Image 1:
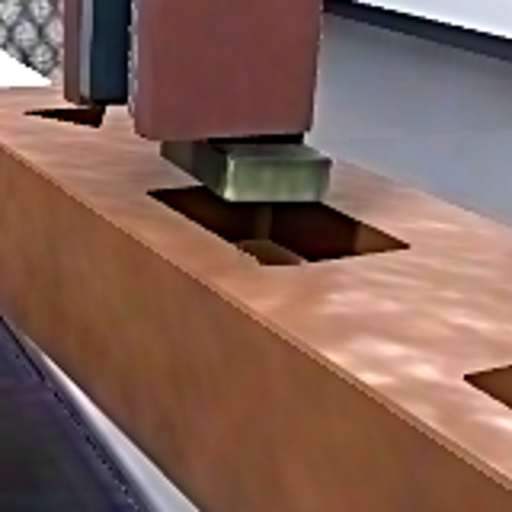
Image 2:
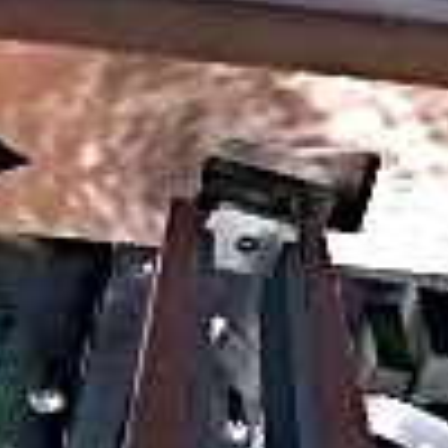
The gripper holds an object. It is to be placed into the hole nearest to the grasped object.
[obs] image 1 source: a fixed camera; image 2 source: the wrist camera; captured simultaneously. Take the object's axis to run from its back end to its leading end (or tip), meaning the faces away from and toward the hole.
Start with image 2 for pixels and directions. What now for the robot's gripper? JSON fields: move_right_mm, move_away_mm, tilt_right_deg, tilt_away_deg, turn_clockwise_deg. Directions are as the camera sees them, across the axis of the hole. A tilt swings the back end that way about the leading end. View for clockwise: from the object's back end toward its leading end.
{"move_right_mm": 6.3, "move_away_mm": 1.0, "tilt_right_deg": 0, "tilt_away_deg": 4, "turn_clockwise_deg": -9}
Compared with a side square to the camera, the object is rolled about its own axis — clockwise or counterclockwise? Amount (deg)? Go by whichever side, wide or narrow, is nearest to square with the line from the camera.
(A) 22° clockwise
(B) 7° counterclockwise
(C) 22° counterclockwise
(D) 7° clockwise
A
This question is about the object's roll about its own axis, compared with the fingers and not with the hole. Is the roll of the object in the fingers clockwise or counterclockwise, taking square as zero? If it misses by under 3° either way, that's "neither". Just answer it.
Clockwise
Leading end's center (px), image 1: [239, 176]
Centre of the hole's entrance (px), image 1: [270, 217]
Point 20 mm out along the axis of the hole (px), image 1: [279, 49]
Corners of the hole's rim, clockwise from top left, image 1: [142, 191], [269, 178], [416, 247], [272, 268]
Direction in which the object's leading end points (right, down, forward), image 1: [-0.08, 0.99, 0.06]
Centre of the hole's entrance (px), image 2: [292, 187]
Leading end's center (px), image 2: [259, 198]
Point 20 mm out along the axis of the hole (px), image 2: [302, 265]
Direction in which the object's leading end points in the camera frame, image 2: [0.01, -0.49, 0.87]
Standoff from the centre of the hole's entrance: 3.4 mm
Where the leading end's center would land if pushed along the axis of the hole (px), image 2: [258, 186]
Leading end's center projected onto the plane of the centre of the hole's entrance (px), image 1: [238, 203]
